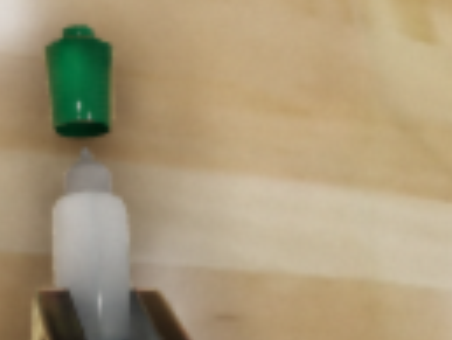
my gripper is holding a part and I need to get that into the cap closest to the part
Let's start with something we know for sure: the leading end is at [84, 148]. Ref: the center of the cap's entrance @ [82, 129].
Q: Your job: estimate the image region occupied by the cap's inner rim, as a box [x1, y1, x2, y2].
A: [54, 120, 109, 137]
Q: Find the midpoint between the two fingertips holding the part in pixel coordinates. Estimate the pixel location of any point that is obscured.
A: [94, 326]
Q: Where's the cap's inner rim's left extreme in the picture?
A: [54, 130]
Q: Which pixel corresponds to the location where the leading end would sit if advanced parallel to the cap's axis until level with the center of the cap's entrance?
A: [84, 126]
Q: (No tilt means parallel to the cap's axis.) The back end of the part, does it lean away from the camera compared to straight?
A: No
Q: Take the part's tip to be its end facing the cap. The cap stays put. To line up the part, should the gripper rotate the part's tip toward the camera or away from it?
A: Rotate the tip 11° toward the camera.
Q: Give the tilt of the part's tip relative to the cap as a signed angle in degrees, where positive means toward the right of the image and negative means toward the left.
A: -2°
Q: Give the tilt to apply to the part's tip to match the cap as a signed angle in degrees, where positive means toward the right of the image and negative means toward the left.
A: +2°
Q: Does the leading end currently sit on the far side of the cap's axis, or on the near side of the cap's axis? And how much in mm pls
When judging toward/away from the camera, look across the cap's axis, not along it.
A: Unclear from this view: probably between 11.0 mm to the near side and 1.0 mm to the far side. A closer look or another angle would help.
